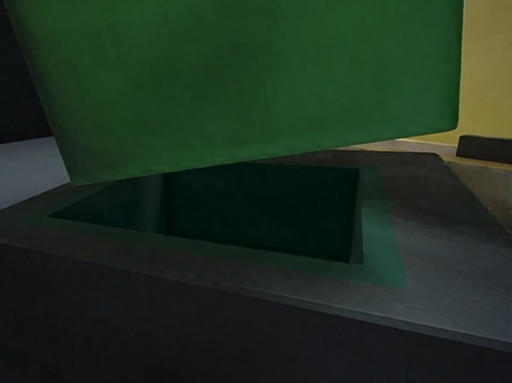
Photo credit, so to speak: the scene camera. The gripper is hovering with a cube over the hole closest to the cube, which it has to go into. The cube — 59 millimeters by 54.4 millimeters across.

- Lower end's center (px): (245, 122)
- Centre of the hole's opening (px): (221, 189)
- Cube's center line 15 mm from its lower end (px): (233, 52)
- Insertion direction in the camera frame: [0.06, 0.95, 0.31]
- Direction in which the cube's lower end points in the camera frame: [0.24, 0.90, 0.35]
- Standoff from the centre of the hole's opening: 16.1 mm
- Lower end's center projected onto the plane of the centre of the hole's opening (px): (245, 191)
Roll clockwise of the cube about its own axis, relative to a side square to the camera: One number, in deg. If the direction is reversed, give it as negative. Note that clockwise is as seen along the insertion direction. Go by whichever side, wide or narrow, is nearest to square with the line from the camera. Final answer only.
+7
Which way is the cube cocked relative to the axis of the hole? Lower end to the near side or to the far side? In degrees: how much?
5° to the far side
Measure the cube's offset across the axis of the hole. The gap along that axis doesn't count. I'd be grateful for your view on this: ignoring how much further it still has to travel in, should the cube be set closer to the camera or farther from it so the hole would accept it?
farther
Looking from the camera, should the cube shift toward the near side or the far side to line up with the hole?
Far side
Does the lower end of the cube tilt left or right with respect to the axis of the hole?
Right
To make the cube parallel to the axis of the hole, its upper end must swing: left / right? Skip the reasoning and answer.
Right
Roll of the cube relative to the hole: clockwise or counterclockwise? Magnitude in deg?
9° counterclockwise
